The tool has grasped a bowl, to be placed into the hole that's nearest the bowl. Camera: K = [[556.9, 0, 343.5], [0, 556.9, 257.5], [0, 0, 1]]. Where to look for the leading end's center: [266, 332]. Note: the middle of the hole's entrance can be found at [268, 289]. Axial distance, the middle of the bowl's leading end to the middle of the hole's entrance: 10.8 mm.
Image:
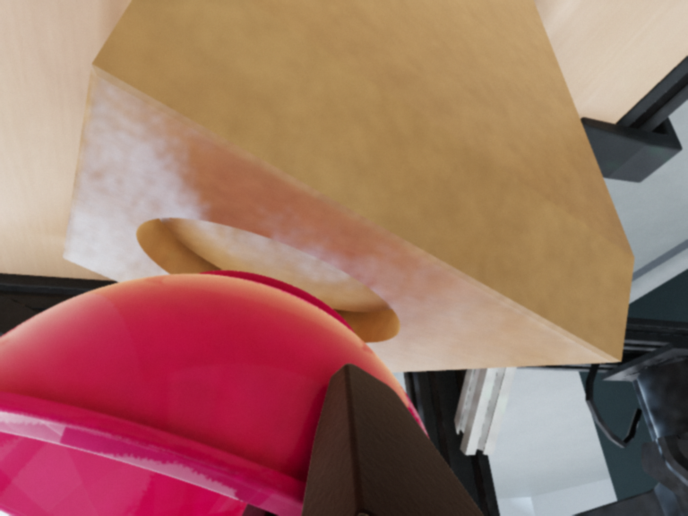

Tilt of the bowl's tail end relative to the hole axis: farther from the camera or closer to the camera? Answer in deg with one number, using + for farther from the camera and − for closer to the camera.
-16
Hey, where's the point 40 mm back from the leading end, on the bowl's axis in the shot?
[204, 489]
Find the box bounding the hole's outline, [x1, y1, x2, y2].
[136, 217, 399, 342]
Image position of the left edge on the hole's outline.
[137, 240]
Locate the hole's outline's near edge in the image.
[284, 243]
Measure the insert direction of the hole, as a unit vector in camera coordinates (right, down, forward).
[0.30, -0.88, 0.37]
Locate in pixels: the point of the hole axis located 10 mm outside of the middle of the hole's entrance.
[254, 324]
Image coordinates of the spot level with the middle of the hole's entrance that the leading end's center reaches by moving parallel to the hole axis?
[280, 294]
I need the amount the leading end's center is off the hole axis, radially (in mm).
3.4 mm
